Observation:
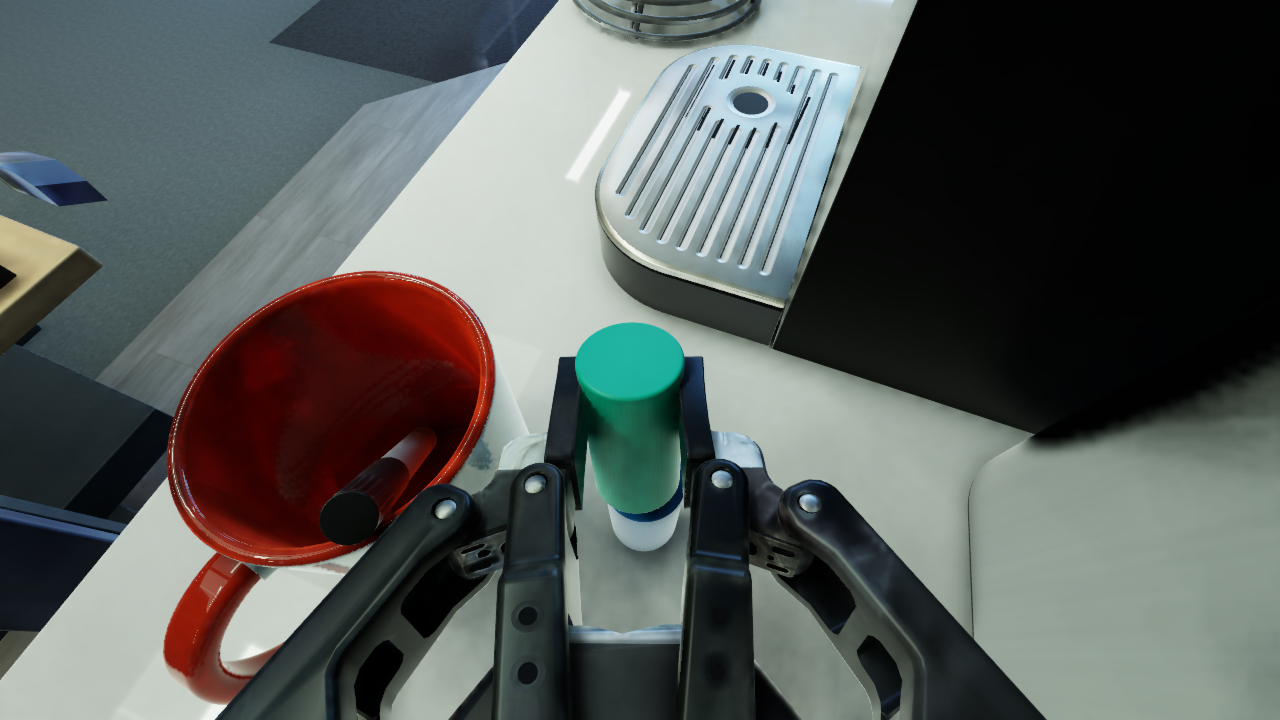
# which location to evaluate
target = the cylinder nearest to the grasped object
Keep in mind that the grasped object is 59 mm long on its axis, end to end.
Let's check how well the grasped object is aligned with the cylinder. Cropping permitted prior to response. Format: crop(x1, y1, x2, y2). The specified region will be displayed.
crop(500, 330, 760, 590)
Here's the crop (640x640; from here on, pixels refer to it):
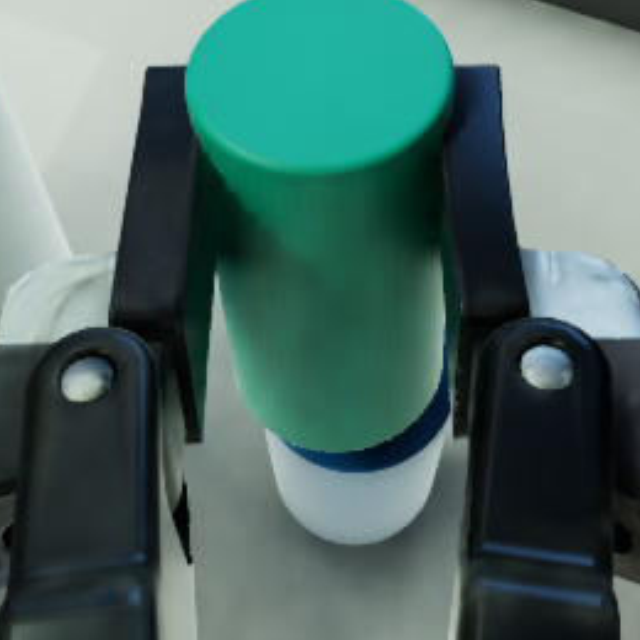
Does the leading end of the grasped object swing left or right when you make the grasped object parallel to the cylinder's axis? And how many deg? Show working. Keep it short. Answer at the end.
Leading end at x=338, y=359
50 mm back along its center line: x=322, y=122
If it were straight, that would be at x=332, y=221
The difference has a component of 9.3 px left
At about 9.05 px/mm, that's 9.3 / 9.05 = 1.0 mm
Its tail end leans asin(1.0 / 50) = 1° that way, so its leading end points right
So: 1° left
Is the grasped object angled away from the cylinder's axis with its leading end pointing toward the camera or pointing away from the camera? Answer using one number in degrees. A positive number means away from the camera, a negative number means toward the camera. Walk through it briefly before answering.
If it were straight, the grasped object would be seen about 17° from end-on
It's seen about 32° from end-on
Its tail end leans 32 - 17 = 15° away from the camera, so its leading end points toward the camera
So: -15
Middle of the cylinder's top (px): x=356, y=367
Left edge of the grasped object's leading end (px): x=234, y=362
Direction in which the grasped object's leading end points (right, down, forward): [0.03, 0.69, 0.72]
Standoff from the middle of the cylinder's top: 4.2 mm
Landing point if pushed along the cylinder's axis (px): x=338, y=367
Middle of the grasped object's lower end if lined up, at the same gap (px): x=356, y=358
